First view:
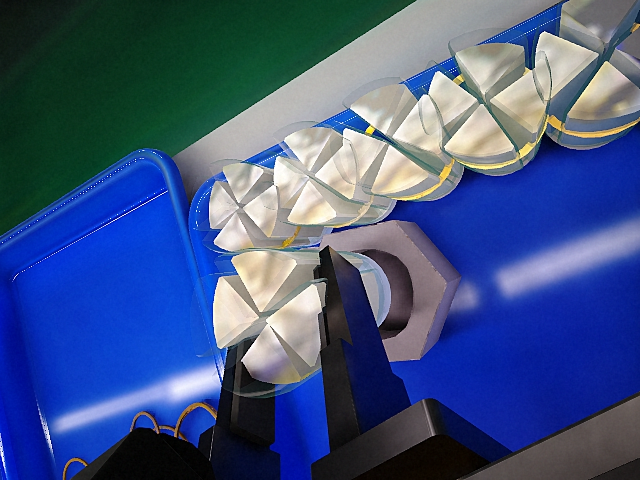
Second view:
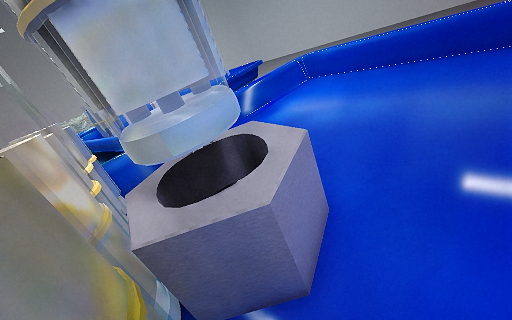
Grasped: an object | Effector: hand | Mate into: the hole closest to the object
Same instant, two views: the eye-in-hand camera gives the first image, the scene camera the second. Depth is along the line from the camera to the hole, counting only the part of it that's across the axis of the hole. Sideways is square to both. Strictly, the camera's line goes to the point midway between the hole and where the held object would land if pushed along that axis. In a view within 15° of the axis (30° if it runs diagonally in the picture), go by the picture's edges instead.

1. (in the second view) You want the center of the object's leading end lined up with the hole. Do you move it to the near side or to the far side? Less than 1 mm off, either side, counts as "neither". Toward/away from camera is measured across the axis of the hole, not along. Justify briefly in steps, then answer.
The second view: leading end at [189, 134], hole at [211, 163]
The first view: leading end at [351, 294], hole at [368, 294]
Let g be the gap along the axis, d the offset away from the second view's camera, and s the offset to the right in the second view
s ≈ -1.6 mm
In the second view it looks 11.5 mm out along the axis: 0.92 g + 0.39 d = 11.5
In the first view it looks 6.9 mm out along the axis: 0.36 g - 0.87 d + 0.33 s = 6.9
Solving: g = 13.7 mm, d = -2.9 mm
So: far side
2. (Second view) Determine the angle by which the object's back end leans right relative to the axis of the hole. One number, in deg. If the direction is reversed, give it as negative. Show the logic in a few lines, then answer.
Leading end at [189, 134]
30 mm back along its center line: [133, 33]
If it were straight, that would be at [134, 33]
The difference has a component of 0.9 px left
At about 3.97 px/mm, that's 0.9 / 3.97 = 0.2 mm
Its back end leans asin(0.2 / 30) = 0° that way
So: 0
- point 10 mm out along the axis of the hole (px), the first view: [360, 297]
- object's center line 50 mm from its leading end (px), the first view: [294, 309]
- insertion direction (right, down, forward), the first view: [0.44, 0.00, 0.90]
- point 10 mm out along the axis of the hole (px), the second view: [198, 139]
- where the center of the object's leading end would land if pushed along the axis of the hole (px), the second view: [208, 168]
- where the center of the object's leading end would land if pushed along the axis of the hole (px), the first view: [362, 290]
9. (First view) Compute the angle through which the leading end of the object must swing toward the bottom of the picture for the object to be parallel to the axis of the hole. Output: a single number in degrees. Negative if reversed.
0
